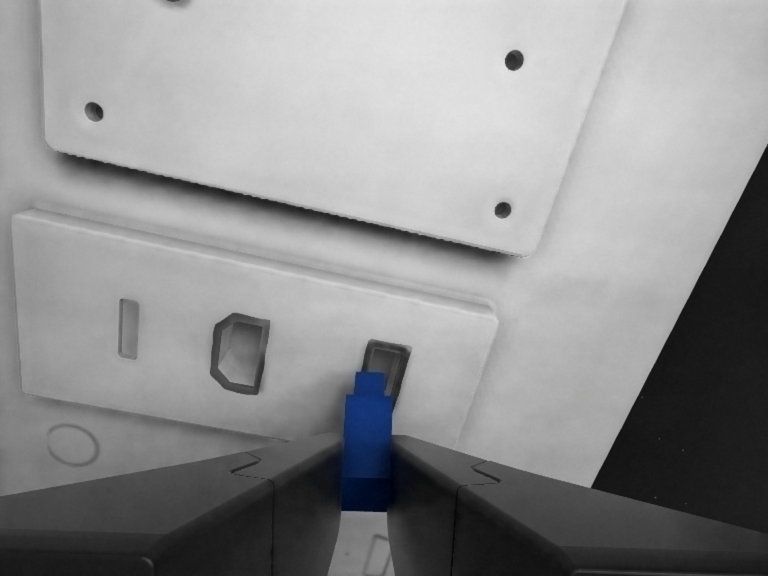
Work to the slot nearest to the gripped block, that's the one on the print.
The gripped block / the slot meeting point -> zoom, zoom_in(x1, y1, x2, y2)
zoom_in(220, 336, 460, 576)
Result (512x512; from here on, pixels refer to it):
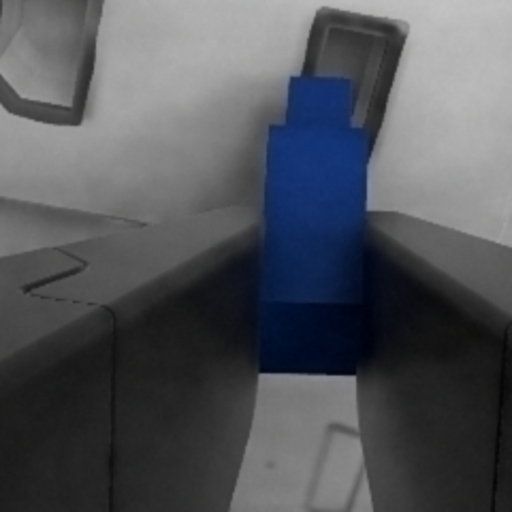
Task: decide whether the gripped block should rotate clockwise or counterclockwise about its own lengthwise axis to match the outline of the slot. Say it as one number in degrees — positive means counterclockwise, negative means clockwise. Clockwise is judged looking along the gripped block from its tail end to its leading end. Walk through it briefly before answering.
Across its leading end, its midline runs from (288, 140) to (347, 142)
Matched to the slot, that would run from (288, 136) to (346, 146)
So it's rolled about 11° counterclockwise
Final answer: -11
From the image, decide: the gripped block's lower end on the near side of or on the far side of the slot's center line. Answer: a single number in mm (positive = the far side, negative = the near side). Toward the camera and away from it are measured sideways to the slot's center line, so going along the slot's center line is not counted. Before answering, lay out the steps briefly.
Leading end at (317, 141), slot at (341, 99)
Gap along the axis ≈ 8.4 mm
Pushed straight in, it lands at (319, 100)
Its miss has a component of 1.4 px to the far side
Scale that way ≈ 6.97 px/mm
Offset = 1.4 / 6.97 = 0.2 mm
Final answer: +0.2
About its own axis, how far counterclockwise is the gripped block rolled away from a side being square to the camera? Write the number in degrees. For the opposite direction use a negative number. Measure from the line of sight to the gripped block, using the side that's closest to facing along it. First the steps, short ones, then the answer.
Across its leading end, its midline runs from (288, 140) to (347, 142)
Square to the camera, that would run from (288, 140) to (347, 142)
So it's rolled about 0°
Final answer: 0
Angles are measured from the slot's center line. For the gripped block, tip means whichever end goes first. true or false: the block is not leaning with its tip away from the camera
true
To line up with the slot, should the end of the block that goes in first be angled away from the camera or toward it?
away
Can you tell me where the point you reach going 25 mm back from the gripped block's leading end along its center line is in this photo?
(310, 329)
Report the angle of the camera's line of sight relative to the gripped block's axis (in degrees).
42°
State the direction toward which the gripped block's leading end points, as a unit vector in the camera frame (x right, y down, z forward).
[0.00, -0.46, 0.89]
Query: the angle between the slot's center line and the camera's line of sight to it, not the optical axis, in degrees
33°
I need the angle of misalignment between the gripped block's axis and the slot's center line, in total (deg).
7°
